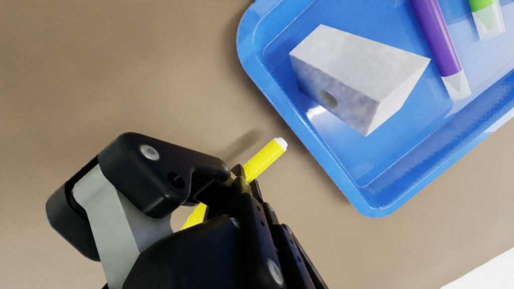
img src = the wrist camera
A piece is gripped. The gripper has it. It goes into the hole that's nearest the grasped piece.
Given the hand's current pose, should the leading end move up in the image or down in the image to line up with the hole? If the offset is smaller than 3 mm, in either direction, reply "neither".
neither

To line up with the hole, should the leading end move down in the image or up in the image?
up

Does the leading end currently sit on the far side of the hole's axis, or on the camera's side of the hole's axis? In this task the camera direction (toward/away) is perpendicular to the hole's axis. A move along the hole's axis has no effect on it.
far side

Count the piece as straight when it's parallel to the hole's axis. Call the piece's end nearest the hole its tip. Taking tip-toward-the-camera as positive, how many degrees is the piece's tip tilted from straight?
-7 degrees

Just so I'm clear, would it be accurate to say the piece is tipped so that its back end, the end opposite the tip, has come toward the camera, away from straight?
Yes
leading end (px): (284, 141)
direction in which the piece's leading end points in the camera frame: [0.75, -0.66, 0.05]
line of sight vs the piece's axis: 79°

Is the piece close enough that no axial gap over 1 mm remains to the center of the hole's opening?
no
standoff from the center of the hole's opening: 49.2 mm
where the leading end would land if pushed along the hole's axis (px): (326, 104)
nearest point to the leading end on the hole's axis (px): (283, 138)
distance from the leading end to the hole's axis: 9.3 mm
